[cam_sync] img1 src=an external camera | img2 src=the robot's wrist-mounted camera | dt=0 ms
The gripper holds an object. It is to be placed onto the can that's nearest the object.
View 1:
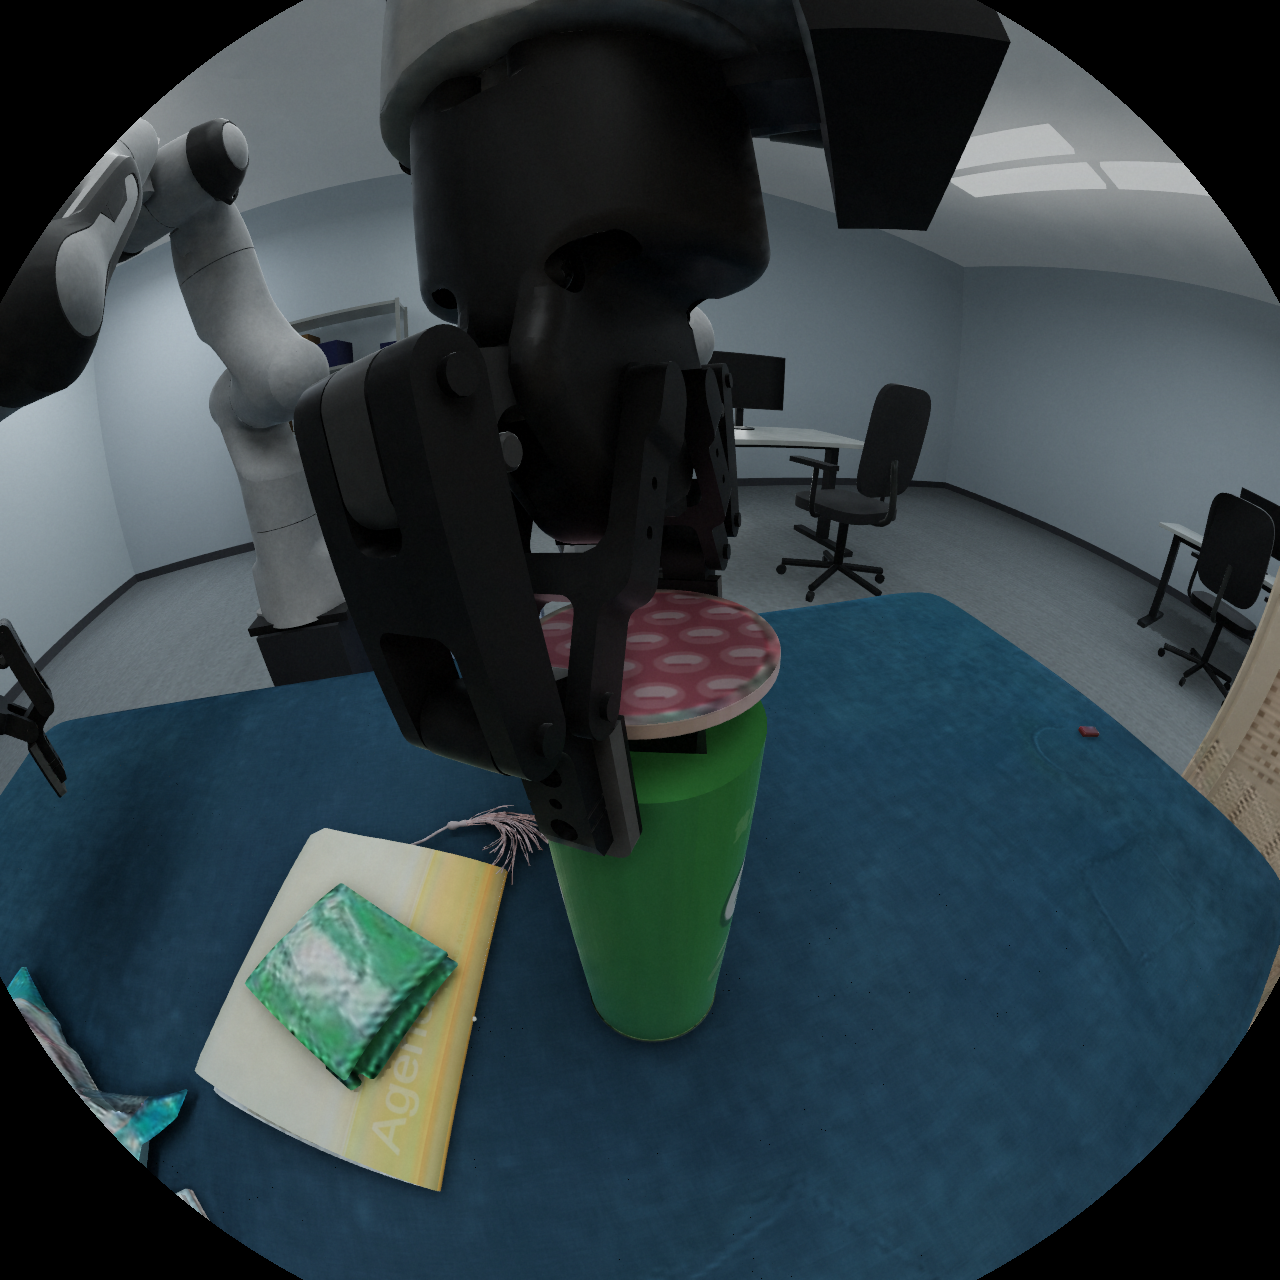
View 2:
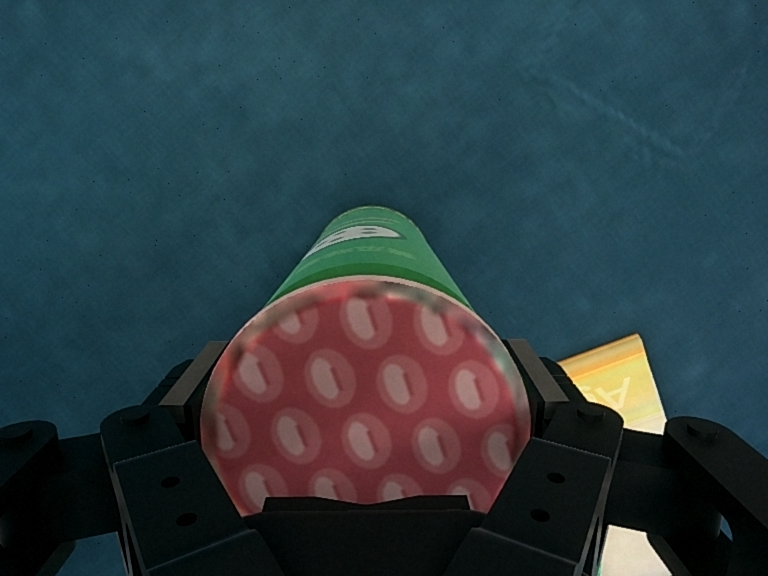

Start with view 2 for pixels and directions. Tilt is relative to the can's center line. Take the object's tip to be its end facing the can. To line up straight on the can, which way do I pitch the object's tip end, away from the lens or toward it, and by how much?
Away from the lens, 4°
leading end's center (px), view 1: (644,654)
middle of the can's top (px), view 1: (645,711)
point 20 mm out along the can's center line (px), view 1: (645,650)
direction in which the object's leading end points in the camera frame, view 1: [0.06, 0.88, 0.47]
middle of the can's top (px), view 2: (367,398)
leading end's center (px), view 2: (366,431)
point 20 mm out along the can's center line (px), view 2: (368,432)
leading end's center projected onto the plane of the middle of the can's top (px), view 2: (366,400)
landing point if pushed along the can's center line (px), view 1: (643,710)
